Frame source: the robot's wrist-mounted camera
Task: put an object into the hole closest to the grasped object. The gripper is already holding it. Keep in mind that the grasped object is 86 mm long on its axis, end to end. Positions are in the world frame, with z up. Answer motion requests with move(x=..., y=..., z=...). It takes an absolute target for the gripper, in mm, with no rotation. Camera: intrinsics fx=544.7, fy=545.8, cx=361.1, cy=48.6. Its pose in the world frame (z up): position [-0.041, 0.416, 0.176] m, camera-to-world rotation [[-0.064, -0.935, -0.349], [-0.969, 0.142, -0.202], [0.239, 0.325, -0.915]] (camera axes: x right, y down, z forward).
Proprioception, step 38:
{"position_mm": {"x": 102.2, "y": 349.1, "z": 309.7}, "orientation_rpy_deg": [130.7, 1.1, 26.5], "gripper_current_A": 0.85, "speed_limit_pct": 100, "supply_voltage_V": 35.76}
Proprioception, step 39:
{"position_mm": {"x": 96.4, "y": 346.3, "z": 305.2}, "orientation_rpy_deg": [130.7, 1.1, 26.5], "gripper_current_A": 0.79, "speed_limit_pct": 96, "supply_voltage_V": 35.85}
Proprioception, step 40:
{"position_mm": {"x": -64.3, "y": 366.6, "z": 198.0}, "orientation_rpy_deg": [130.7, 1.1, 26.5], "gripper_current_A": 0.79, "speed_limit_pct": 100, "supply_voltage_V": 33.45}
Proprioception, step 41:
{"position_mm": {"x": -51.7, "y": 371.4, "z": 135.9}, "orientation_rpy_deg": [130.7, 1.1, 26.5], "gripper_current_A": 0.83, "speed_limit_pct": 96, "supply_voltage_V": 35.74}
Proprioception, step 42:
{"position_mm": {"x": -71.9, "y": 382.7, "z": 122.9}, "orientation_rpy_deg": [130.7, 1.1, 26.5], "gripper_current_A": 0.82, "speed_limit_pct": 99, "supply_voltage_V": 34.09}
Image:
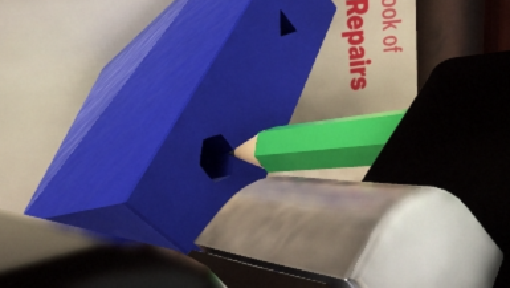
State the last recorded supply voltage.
34.09 V

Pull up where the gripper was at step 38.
{"x": 102.2, "y": 349.1, "z": 309.7}

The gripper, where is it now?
{"x": -71.9, "y": 382.7, "z": 122.9}

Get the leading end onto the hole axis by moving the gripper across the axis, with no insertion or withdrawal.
move(x=-71.5, y=383.9, z=124.2)
